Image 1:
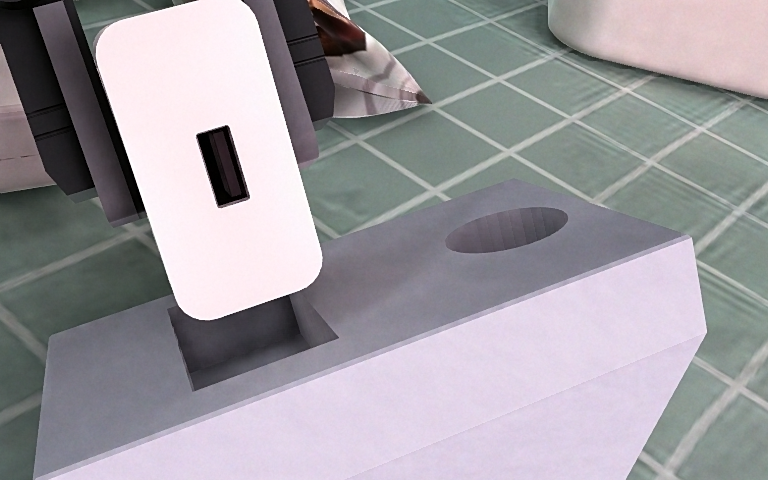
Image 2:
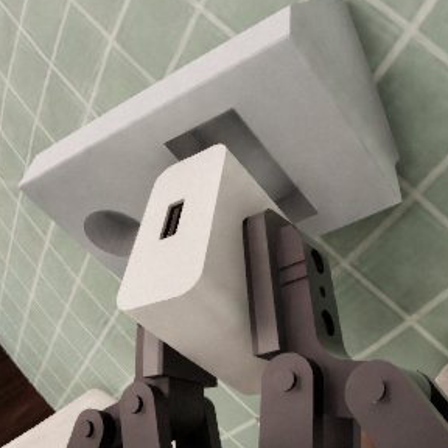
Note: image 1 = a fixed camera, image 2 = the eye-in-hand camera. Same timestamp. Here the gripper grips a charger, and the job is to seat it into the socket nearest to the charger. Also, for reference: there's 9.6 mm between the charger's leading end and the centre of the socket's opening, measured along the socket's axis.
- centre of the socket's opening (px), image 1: x=243, y=321
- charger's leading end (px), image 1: x=236, y=269
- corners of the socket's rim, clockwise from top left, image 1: x=166, y=308, x=281, y=269, x=339, y=338, x=192, y=392
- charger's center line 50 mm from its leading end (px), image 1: x=156, y=12
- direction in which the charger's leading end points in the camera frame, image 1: [0.24, 0.93, 0.29]
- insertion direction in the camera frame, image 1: [0.25, 0.93, 0.29]
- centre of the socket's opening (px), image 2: x=244, y=180
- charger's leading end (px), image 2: x=240, y=209
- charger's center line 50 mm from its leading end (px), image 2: x=219, y=354
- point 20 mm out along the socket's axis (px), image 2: x=238, y=227
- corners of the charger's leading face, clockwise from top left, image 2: x=162, y=170, x=223, y=140, x=311, y=243, x=255, y=263
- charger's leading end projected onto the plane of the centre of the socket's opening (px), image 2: x=243, y=188
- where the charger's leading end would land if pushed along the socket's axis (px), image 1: x=250, y=314

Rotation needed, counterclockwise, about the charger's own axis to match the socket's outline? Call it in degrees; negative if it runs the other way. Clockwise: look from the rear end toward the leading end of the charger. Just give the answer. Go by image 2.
0

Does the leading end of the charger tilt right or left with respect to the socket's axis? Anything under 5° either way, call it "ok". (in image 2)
ok

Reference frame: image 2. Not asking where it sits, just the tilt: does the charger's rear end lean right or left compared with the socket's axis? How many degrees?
0°

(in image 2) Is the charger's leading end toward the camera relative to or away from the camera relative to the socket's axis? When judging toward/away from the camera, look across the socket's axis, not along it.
away
